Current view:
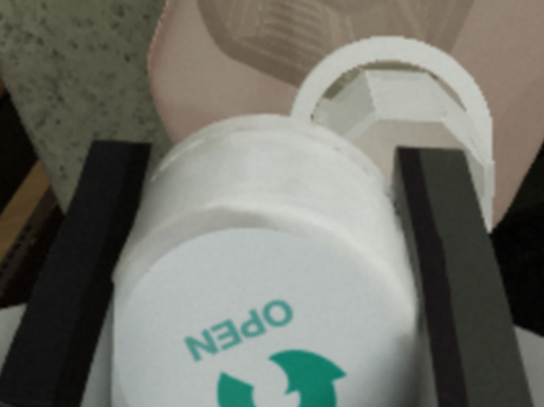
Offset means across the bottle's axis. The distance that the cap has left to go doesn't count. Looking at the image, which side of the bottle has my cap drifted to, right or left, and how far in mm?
Left, 17.7 mm

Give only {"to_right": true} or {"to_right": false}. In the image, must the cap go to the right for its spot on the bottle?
{"to_right": true}

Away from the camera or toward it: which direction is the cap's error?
Toward the camera.

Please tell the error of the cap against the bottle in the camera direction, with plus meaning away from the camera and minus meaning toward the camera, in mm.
-5.8 mm
